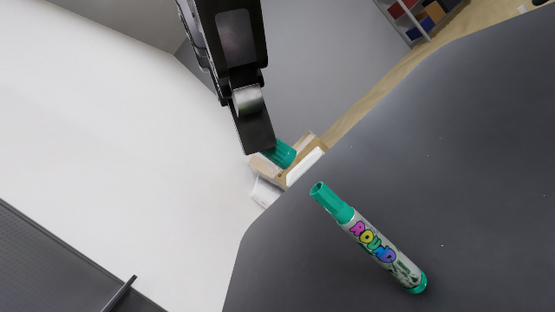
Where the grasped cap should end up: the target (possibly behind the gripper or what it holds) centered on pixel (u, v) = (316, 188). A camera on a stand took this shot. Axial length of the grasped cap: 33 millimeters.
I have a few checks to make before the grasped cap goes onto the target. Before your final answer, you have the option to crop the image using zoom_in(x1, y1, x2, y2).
zoom_in(260, 110, 360, 210)
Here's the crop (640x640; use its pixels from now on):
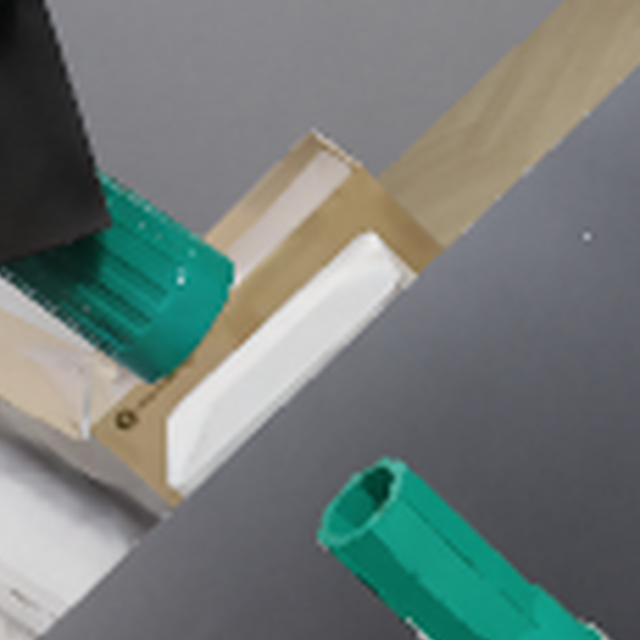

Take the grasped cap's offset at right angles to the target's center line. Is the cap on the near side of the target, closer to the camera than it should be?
No

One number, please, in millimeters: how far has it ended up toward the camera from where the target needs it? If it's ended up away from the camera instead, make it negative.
-8.8 mm

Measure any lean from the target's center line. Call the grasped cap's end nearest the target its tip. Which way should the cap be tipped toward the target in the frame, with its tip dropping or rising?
dropping

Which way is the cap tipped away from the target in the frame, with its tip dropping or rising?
rising

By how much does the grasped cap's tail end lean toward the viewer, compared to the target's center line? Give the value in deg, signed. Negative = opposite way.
+3
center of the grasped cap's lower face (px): [189, 321]
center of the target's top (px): [360, 502]
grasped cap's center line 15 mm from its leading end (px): [83, 246]
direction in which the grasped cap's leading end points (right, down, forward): [0.80, 0.56, 0.22]
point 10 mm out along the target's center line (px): [297, 442]
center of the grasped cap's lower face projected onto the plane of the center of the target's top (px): [347, 471]
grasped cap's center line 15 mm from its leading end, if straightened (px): [94, 230]
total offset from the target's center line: 9.0 mm
